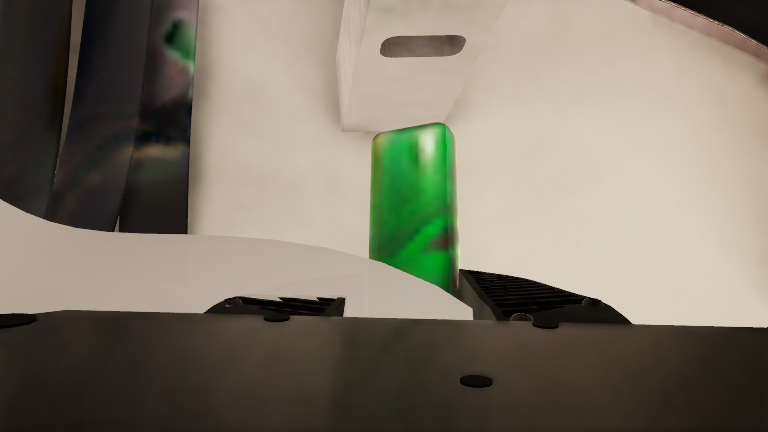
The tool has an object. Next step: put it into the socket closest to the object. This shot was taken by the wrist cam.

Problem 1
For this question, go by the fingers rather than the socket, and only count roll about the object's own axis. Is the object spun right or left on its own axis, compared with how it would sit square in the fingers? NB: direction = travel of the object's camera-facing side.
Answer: left
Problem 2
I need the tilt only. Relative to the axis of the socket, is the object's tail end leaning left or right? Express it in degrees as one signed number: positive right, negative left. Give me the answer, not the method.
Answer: -6
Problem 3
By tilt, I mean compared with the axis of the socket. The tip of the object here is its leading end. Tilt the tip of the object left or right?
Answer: Left
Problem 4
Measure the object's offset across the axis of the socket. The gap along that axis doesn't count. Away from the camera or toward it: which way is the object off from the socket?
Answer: away
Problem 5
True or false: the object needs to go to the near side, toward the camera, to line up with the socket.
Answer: True
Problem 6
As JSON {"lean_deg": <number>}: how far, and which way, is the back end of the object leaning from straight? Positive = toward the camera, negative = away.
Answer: {"lean_deg": 8}
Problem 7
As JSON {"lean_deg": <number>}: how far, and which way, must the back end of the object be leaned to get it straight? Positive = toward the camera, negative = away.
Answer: {"lean_deg": -8}
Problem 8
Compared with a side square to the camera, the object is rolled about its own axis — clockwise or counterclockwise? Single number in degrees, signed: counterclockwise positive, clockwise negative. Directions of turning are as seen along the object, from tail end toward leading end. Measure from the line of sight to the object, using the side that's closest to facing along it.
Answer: 21
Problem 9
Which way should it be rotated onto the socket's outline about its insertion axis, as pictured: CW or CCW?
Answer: CW
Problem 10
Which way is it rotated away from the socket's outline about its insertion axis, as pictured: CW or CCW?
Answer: CCW
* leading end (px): (413, 131)
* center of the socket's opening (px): (422, 46)
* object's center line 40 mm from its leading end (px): (411, 270)
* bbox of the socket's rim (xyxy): [380, 34, 466, 57]
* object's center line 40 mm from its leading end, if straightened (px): (429, 274)
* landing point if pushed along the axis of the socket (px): (404, 54)
